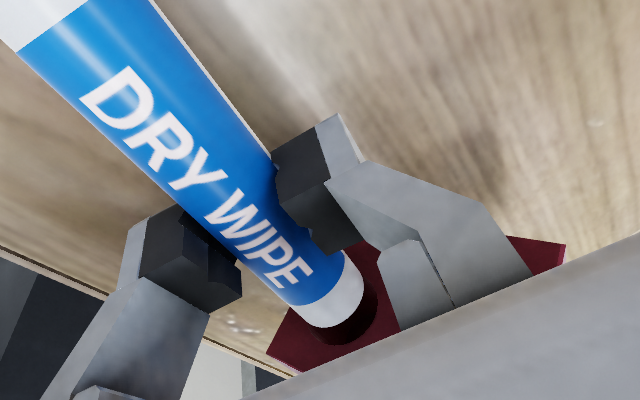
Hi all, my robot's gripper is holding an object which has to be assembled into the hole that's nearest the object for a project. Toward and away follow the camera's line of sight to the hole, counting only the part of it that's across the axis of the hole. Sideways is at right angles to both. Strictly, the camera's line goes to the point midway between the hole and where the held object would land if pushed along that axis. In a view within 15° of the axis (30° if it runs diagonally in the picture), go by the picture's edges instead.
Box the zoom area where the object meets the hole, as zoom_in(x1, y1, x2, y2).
zoom_in(120, 20, 470, 370)
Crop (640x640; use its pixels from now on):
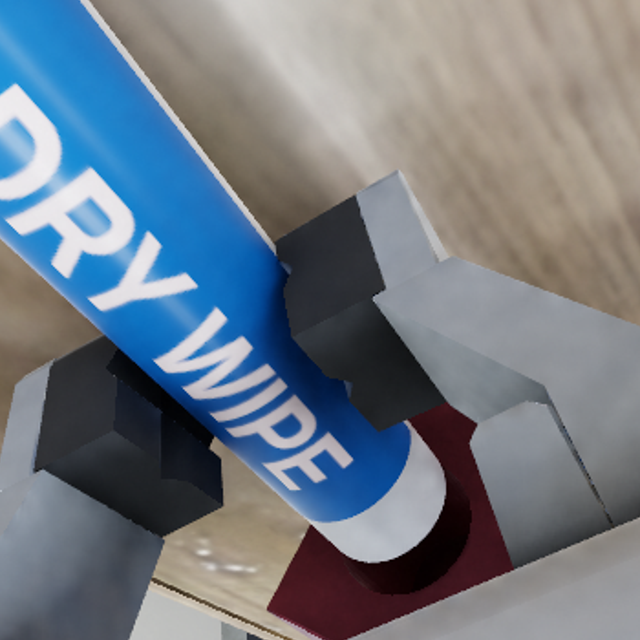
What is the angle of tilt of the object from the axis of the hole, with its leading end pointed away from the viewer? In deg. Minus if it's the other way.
-4
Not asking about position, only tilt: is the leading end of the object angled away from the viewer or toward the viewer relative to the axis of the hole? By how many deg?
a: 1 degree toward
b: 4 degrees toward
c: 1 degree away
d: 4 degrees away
b
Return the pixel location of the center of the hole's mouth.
x=403, y=523
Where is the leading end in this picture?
x=386, y=501
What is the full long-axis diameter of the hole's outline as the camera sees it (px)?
144
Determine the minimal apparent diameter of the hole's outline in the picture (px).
120
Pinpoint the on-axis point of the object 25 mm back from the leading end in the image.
x=293, y=398
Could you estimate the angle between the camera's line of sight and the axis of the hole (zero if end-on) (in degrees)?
34
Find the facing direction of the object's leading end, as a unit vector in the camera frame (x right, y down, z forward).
[0.46, 0.64, 0.61]
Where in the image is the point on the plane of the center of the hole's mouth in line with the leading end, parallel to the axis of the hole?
x=405, y=521
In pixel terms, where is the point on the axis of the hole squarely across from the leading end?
x=384, y=504
